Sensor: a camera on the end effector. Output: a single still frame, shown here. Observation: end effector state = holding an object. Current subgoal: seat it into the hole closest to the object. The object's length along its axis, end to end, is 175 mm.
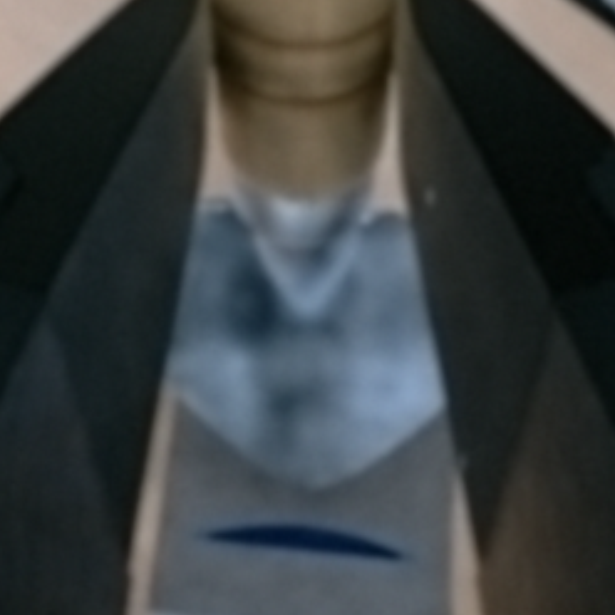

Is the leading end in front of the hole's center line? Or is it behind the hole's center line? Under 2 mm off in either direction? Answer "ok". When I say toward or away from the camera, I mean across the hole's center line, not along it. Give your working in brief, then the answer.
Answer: Leading end at (308, 486), hole at (305, 538)
Gap along the axis ≈ 14.3 mm
Pushed straight in, it lands at (301, 521)
Its miss has a component of 15.6 px away from the viewer
Scale that way ≈ 5.47 px/mm
Offset = 15.6 / 5.47 = 2.9 mm
Answer: Behind

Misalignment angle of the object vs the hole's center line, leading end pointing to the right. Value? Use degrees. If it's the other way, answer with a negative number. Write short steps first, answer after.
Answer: Leading end at (308, 486)
50 mm back along its center line: (306, 311)
If it were straight, that would be at (343, 314)
The difference has a component of 36.7 px to the left
At about 8.15 px/mm, that's 36.7 / 8.15 = 4.5 mm
Its back end leans asin(4.5 / 50) = 5° that way, so its leading end points to the right
Answer: +5
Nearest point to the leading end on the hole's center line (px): (313, 503)
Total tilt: 5 degrees
